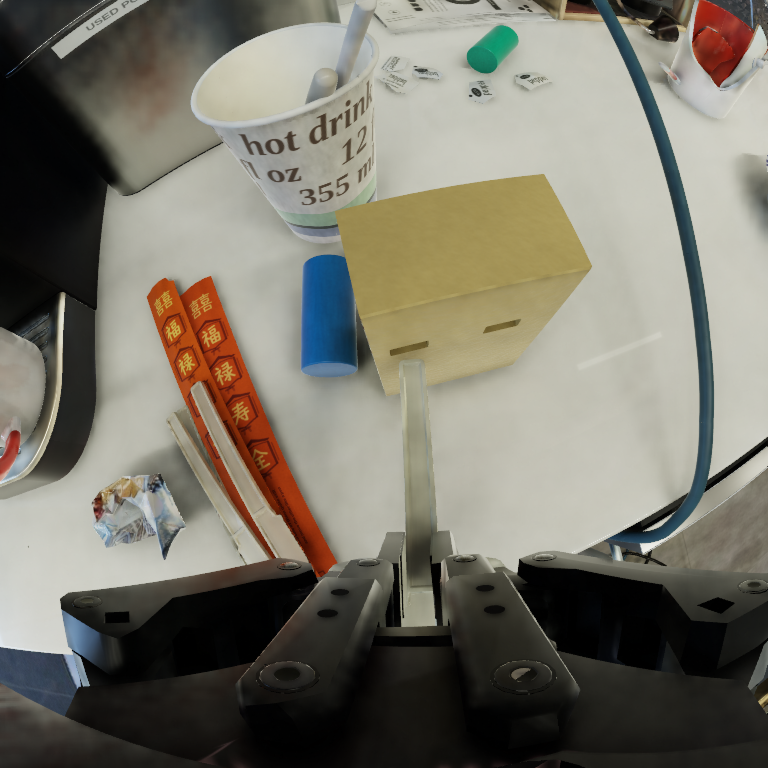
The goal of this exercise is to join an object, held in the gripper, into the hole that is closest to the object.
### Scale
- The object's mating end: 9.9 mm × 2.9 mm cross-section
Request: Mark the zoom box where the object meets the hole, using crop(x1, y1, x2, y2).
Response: crop(340, 300, 480, 440)
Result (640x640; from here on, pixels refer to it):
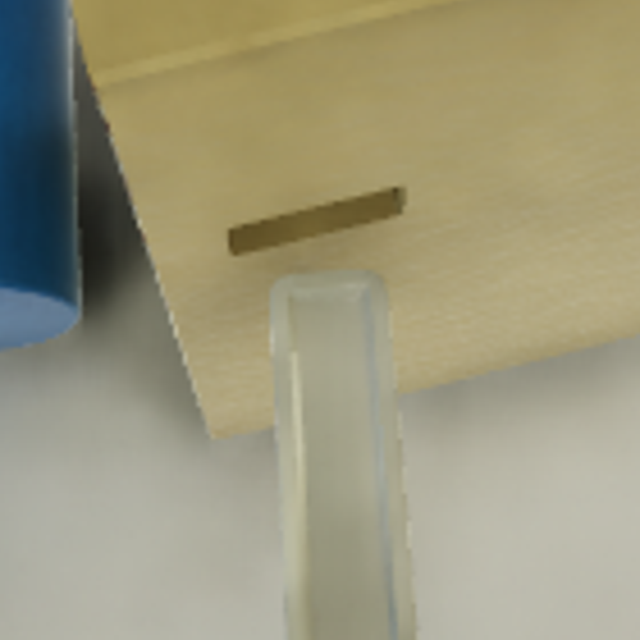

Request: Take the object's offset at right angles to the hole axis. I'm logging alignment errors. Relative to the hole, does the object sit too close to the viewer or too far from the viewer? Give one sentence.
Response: It sits too far from the viewer.

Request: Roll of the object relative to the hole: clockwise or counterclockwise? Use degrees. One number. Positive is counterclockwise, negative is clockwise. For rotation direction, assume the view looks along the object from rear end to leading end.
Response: 1.3
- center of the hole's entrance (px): (317, 221)
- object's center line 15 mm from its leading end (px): (339, 459)
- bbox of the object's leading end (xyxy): [267, 266, 386, 285]
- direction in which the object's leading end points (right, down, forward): [-0.05, -0.97, 0.23]
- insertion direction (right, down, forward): [-0.23, -0.94, 0.24]
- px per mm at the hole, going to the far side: 3.9
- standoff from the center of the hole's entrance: 3.1 mm
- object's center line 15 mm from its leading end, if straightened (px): (374, 454)
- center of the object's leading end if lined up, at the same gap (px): (327, 258)
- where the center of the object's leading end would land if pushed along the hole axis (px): (317, 240)
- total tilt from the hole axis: 10.6°
